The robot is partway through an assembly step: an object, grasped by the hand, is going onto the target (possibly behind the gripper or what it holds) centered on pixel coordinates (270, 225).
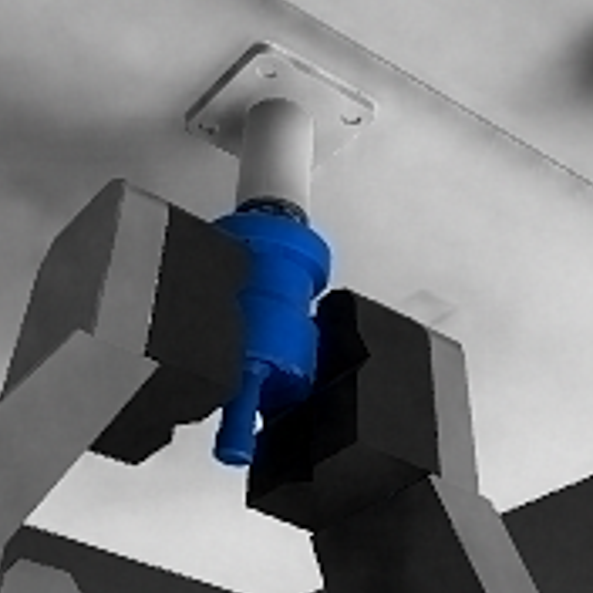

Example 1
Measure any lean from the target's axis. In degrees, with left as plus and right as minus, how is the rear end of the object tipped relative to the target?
+3°

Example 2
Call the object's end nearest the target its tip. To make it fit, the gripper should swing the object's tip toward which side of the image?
Left

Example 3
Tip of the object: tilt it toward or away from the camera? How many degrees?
Away, 5°
